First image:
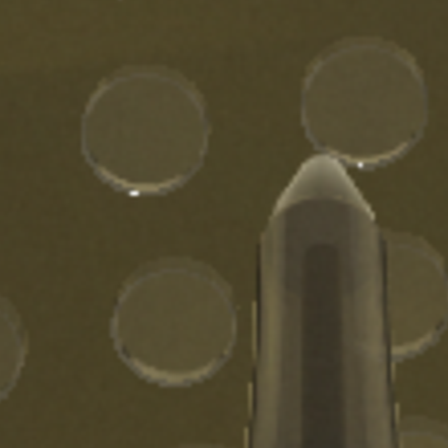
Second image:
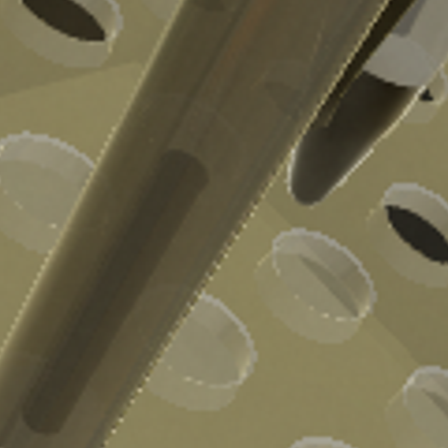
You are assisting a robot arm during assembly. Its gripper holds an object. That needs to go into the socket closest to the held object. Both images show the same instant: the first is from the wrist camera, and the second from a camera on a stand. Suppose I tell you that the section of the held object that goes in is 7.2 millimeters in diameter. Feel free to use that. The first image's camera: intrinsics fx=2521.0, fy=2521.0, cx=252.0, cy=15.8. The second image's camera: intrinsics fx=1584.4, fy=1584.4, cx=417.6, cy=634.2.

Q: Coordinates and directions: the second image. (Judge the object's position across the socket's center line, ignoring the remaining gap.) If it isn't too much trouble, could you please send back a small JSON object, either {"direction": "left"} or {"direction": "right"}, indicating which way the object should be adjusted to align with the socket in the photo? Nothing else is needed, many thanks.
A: {"direction": "left"}

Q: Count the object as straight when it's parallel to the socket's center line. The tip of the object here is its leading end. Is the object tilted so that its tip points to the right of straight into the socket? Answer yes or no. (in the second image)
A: yes

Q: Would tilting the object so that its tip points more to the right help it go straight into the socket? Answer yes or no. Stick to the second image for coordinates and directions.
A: no

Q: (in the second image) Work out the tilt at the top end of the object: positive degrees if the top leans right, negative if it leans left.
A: -5°

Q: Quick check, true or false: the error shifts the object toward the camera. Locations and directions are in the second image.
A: False

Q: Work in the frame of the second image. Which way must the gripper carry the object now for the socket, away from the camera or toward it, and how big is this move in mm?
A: Toward the camera, 3.8 mm.

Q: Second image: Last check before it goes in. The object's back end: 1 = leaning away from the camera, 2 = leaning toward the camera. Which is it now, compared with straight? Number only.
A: 1

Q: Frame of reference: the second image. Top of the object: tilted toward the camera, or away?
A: Away
